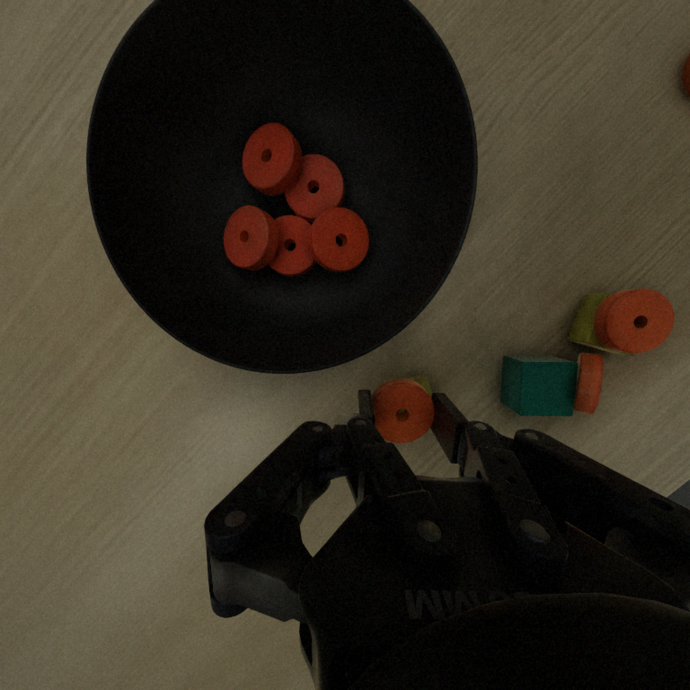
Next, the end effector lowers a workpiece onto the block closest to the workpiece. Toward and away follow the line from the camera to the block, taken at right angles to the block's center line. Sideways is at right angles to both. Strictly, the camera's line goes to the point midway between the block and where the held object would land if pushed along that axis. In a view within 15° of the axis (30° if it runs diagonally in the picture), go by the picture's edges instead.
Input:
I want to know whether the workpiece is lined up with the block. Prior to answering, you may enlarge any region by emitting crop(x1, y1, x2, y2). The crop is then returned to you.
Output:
crop(300, 300, 480, 480)
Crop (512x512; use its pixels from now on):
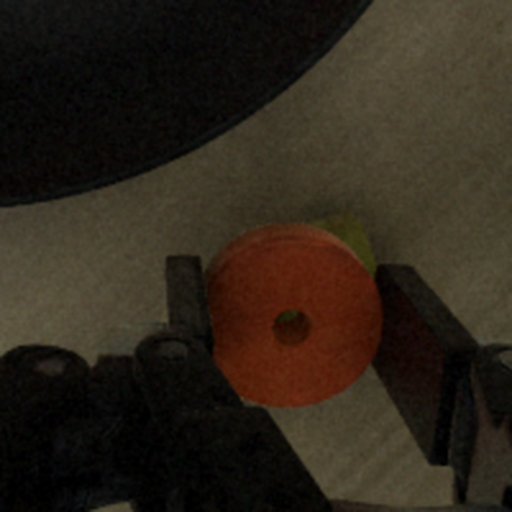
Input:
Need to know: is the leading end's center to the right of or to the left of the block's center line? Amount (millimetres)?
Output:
7 mm left
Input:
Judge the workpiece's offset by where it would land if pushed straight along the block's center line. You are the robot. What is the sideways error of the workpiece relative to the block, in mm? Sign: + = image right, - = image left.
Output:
-7 mm
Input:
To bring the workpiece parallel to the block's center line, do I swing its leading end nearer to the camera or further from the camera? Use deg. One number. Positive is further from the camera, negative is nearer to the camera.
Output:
+7
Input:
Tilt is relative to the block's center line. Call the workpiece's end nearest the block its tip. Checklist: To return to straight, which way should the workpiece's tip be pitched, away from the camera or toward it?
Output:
The tip should be pitched 7° away from the camera.
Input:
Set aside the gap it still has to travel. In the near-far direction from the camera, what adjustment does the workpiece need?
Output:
Move it farther from the camera.
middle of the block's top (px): (316, 299)
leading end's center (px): (282, 303)
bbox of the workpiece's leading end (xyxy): [194, 220, 370, 383]
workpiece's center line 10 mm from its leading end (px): (291, 326)
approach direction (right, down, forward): [0.05, -0.12, 0.99]
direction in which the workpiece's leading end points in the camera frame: [0.00, -0.23, 0.97]
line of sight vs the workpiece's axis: 28 degrees
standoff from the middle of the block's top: 20 mm
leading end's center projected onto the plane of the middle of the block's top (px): (270, 275)
